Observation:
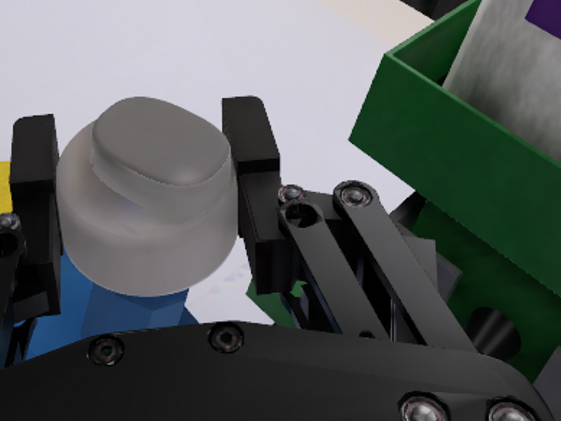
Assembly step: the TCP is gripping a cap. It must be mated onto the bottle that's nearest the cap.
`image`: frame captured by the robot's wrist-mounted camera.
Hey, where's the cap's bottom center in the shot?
(149, 220)
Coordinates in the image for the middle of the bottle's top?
(147, 266)
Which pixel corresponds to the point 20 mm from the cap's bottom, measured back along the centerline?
(143, 141)
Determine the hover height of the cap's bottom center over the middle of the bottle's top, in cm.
0.51 cm
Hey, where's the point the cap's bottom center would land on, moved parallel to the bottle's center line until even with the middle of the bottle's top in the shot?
(144, 239)
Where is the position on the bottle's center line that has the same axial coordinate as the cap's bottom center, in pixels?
(153, 248)
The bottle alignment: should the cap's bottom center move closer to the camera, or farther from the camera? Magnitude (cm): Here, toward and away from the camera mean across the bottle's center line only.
Closer, 0.59 cm
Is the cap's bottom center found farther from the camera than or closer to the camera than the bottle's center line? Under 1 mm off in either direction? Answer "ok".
Farther
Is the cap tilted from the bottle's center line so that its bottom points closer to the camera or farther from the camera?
Farther
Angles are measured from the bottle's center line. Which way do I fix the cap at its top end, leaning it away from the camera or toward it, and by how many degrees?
Away from the camera, 4.9°
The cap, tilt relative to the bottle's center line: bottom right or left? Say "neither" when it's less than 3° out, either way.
Right
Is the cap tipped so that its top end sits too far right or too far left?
left
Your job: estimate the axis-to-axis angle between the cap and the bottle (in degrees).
15.4°
